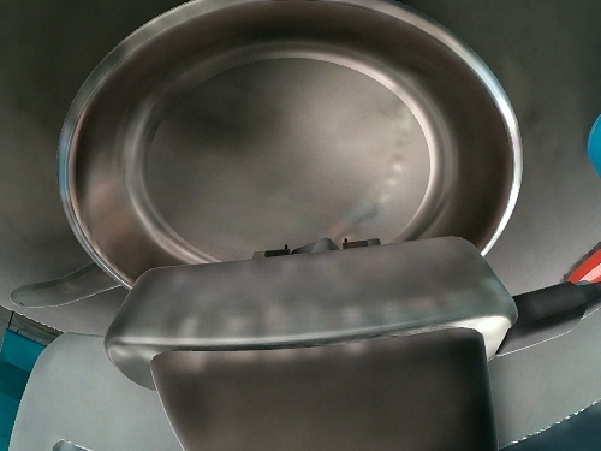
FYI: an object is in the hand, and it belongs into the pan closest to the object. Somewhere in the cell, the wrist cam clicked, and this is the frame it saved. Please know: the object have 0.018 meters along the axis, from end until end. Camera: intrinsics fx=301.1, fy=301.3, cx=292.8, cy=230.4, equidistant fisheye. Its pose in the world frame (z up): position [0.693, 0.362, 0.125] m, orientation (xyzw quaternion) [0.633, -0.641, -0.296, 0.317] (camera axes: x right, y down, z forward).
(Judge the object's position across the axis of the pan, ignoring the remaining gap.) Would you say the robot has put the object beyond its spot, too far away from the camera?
No
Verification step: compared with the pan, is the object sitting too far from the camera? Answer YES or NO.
NO
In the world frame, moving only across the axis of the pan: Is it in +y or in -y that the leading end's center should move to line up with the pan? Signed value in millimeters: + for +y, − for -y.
10.2
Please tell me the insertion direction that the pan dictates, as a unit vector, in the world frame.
[0.00, 0.00, -1.00]
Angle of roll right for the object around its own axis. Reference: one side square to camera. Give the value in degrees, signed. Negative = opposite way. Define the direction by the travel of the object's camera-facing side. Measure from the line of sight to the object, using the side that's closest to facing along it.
-25.5
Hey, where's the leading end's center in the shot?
(318, 251)
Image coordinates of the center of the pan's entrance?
(292, 254)
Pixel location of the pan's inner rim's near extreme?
(262, 0)
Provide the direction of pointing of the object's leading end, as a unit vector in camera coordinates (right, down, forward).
[-0.03, -0.78, 0.62]
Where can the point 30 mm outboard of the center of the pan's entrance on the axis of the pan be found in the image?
(294, 310)
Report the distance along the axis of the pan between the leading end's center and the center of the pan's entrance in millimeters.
13.6 mm
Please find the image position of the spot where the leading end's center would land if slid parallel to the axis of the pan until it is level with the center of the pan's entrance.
(315, 225)
